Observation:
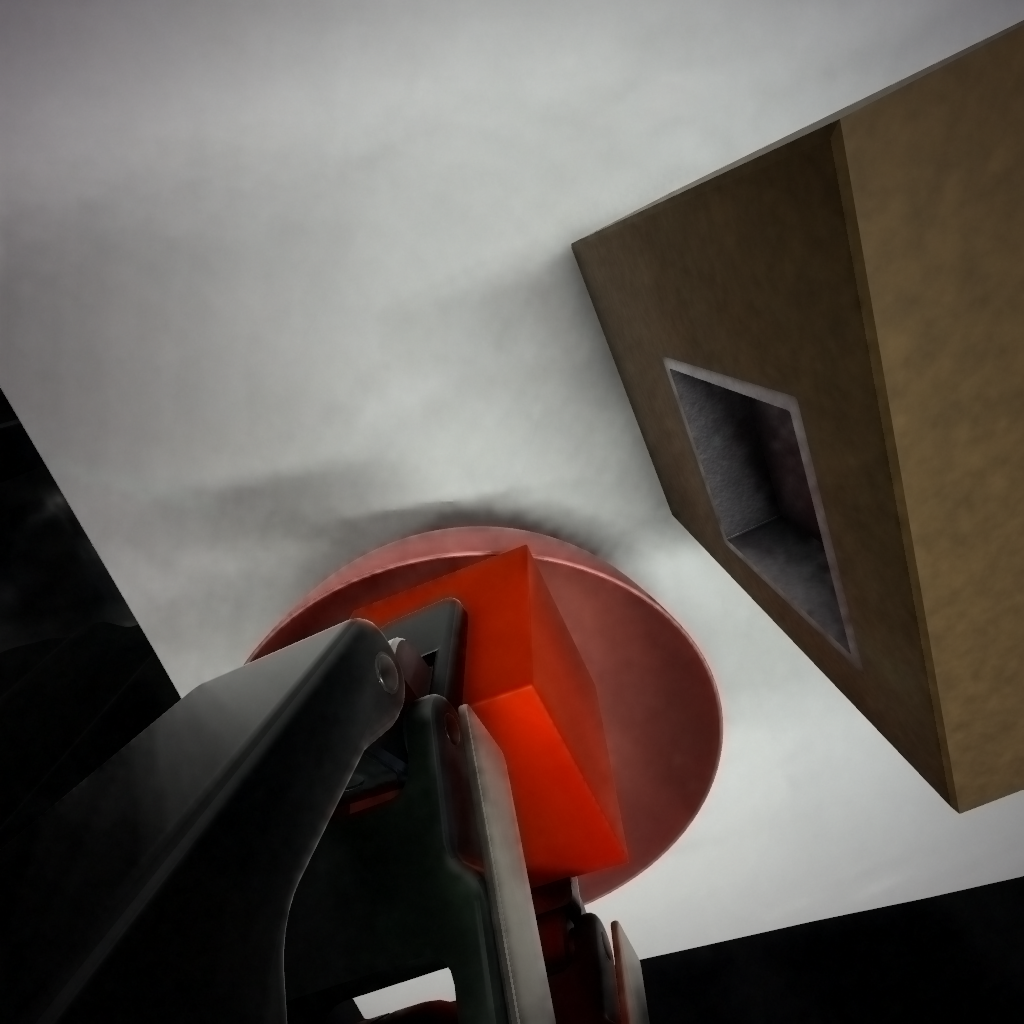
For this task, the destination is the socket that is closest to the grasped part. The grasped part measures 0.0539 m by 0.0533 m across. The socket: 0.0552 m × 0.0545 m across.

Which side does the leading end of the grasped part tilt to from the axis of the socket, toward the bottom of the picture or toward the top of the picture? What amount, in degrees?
4° down

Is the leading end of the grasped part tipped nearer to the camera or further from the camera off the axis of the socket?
Nearer
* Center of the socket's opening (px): (749, 494)

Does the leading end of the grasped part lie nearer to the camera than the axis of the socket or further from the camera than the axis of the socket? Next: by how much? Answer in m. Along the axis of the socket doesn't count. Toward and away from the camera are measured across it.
0.0068 m further

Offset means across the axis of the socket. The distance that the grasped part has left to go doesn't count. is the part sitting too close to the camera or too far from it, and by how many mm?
too far from the camera, 6.8 mm

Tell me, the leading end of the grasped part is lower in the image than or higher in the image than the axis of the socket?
Lower

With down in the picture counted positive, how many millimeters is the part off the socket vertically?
23.7 mm
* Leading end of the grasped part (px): (572, 685)
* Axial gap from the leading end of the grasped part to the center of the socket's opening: 0.0560 m
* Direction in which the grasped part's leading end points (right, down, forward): [0.91, -0.37, -0.17]
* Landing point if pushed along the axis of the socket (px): (793, 590)
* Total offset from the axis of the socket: 0.0247 m
